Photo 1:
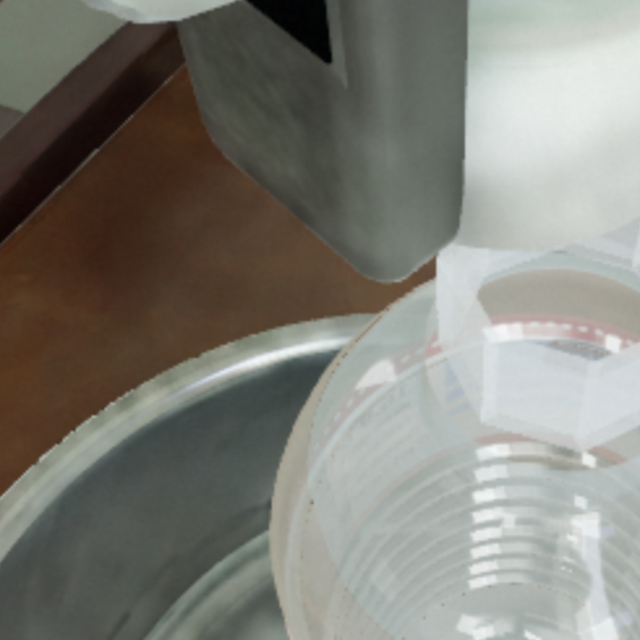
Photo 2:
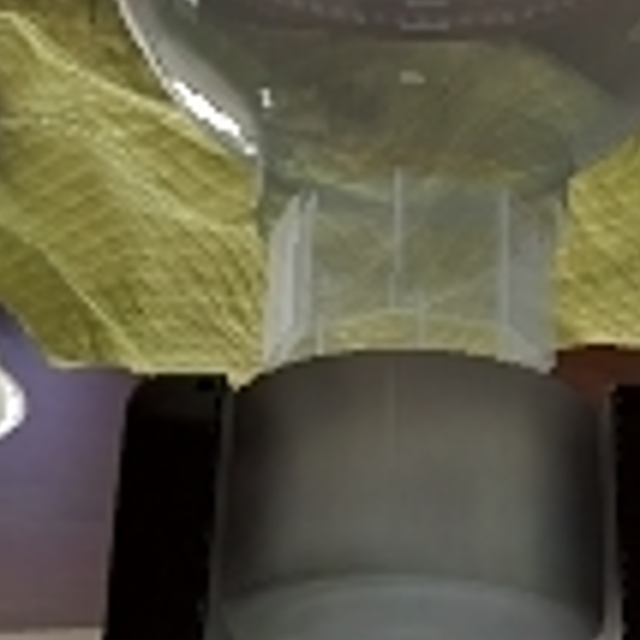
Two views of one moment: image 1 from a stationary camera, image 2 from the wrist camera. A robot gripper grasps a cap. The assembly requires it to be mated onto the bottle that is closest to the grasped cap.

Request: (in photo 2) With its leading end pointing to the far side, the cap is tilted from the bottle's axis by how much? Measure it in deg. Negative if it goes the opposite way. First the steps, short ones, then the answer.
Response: Leading end at (409, 435)
10 mm back along its center line: (406, 553)
If it were straight, that would be at (406, 557)
The difference has a component of 3.0 px to the near side
At about 3.69 px/mm, that's 3.0 / 3.69 = 0.8 mm
Its tail end leans asin(0.8 / 10) = 5° that way, so its leading end points to the far side
So: 5

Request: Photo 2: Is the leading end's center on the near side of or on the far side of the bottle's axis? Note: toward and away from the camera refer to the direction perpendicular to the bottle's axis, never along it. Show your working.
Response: Photo 2: leading end at (409, 435), bottle at (407, 367)
Photo 1: leading end at (515, 120), bottle at (581, 255)
Let g be the gap along the axis, d the offset away from photo 2's camera, and s the offset to the right in photo 2
s ≈ 0.3 mm
In photo 2 it looks 5.3 mm out along the axis: 0.92 g + 0.39 d = 5.3
In photo 1 it looks -7.1 mm across the axis (right is positive): 0.81 d + 0.59 s = -7.1
Solving: g = 9.6 mm, d = -9.0 mm
So: Near side
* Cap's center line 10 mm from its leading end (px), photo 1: (514, 19)
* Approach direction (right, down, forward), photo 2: [0.00, -0.81, 0.58]
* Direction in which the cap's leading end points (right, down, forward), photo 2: [-0.01, -0.76, 0.65]
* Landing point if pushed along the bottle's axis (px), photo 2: (411, 324)
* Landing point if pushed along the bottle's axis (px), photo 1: (511, 196)
